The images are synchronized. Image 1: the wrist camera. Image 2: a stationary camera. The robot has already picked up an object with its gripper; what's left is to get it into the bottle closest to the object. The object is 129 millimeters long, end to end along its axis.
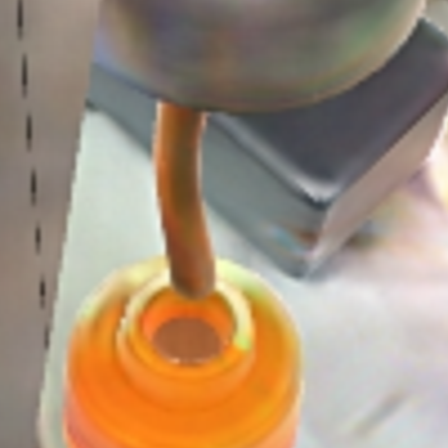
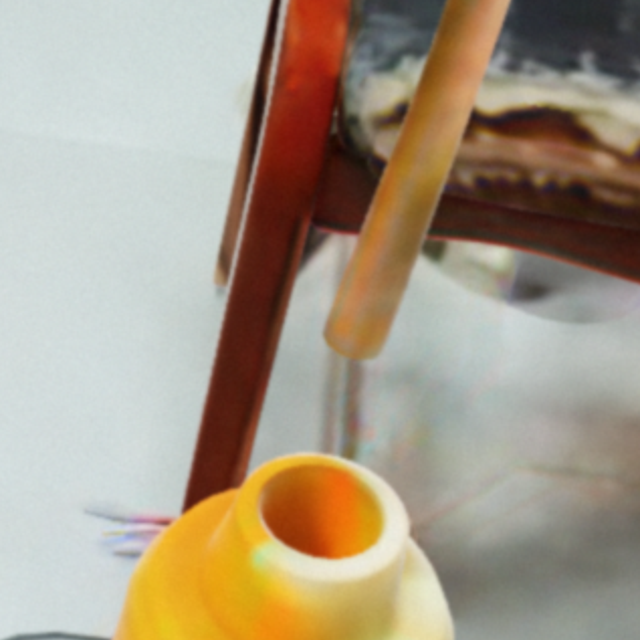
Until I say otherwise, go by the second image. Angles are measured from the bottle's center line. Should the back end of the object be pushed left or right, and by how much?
Left, 2°

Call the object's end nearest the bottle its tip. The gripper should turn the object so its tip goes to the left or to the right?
So the tip goes to the right.

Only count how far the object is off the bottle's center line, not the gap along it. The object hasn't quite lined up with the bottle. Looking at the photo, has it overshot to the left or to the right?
It has overshot to the left.
